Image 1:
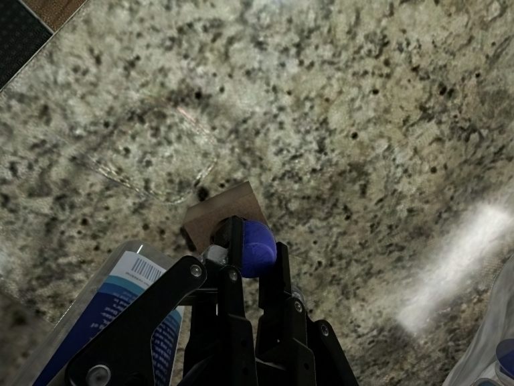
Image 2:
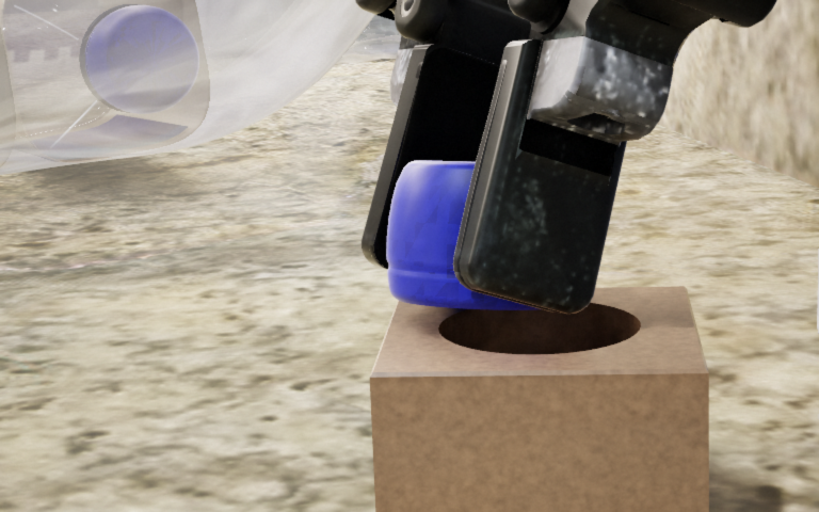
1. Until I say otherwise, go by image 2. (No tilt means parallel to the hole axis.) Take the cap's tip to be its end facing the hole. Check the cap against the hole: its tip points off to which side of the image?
Left
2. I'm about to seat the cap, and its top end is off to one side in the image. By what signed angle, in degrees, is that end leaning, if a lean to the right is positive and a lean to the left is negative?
3.0°
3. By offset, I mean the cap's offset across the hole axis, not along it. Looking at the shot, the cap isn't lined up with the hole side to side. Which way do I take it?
Right
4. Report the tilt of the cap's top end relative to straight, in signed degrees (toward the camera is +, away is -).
-9.1°
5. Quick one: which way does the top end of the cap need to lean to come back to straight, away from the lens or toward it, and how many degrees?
Toward the lens, 9.1°
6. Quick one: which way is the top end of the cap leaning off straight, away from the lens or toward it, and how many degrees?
Away from the lens, 9.1°
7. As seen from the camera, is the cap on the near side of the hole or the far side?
far
